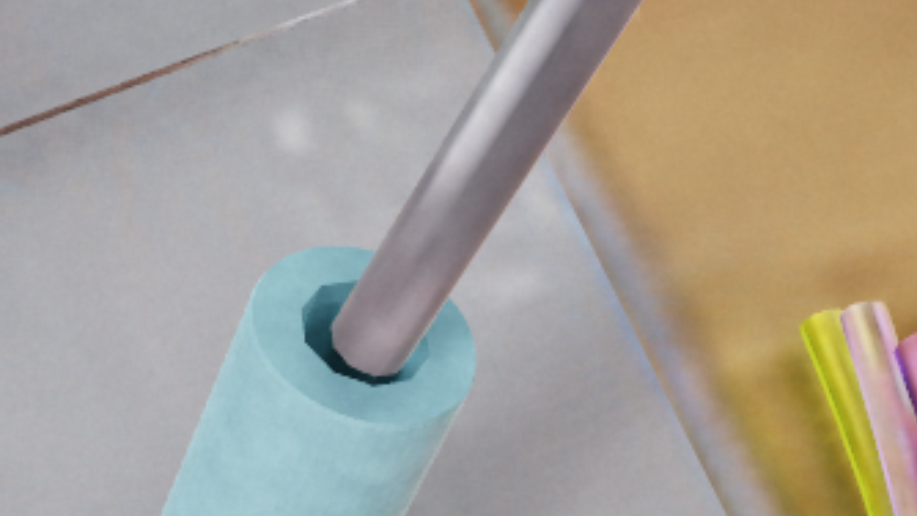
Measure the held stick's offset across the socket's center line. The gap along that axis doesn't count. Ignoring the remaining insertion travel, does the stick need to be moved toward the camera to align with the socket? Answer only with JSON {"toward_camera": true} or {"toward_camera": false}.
{"toward_camera": false}
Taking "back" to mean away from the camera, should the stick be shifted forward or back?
back
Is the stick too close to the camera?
Yes.
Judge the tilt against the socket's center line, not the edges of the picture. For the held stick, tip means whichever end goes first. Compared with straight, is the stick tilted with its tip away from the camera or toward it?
It's tilted with its tip away from the camera.
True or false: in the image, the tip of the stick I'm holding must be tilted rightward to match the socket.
True
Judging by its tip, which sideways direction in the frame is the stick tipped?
Left
